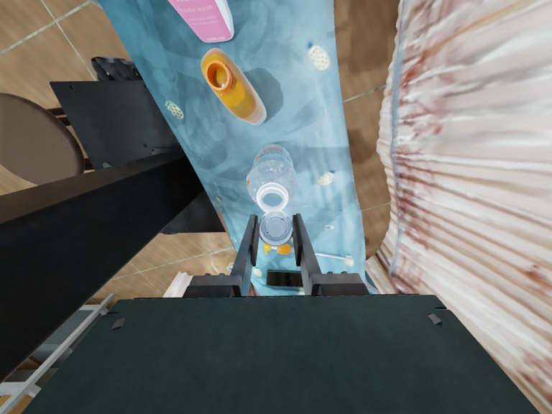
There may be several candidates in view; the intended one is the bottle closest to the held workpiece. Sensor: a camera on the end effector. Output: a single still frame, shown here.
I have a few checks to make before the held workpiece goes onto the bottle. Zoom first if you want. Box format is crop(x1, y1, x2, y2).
crop(240, 150, 340, 250)
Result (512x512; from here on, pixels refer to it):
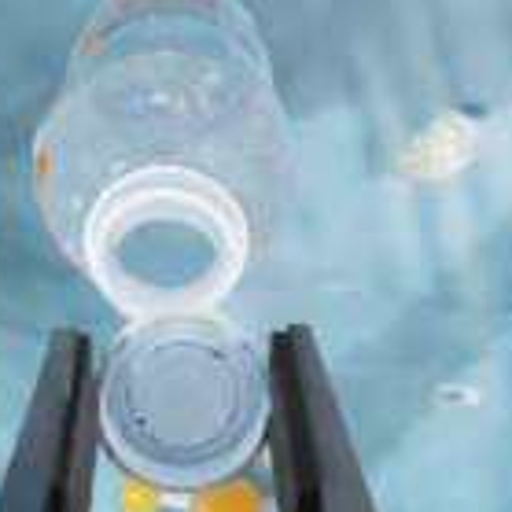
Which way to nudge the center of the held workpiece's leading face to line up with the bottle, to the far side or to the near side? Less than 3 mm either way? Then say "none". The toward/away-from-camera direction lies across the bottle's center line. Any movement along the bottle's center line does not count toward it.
Near side
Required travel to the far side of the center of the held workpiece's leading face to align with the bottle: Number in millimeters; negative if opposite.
-10
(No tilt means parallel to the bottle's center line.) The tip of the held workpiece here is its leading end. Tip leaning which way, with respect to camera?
Away from the camera.
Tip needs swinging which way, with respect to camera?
Toward the camera.
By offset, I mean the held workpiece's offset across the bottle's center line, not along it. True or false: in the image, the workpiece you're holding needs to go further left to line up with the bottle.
True
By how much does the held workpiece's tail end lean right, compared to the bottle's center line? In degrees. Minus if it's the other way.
-1
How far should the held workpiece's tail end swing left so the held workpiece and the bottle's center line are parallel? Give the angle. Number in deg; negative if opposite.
-1
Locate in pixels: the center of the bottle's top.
(165, 271)
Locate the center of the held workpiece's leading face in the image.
(183, 388)
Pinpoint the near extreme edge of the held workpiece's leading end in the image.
(184, 304)
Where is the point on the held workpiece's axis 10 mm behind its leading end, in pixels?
(183, 403)
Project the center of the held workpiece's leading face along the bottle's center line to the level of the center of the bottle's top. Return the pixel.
(182, 310)
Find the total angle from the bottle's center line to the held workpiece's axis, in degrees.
18 deg
